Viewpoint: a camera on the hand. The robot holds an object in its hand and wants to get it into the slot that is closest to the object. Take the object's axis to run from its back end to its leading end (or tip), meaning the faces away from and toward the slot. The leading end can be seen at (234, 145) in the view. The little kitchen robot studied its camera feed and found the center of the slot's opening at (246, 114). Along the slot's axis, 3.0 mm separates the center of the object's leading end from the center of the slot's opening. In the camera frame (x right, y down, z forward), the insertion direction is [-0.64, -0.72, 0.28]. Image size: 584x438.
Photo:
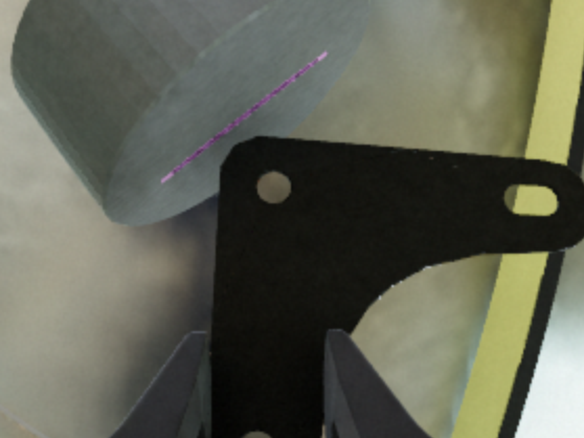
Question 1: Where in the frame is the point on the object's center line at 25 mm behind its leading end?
(323, 239)
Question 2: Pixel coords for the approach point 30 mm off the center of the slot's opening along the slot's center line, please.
(350, 230)
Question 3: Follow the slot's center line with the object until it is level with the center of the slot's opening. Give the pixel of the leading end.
(224, 134)
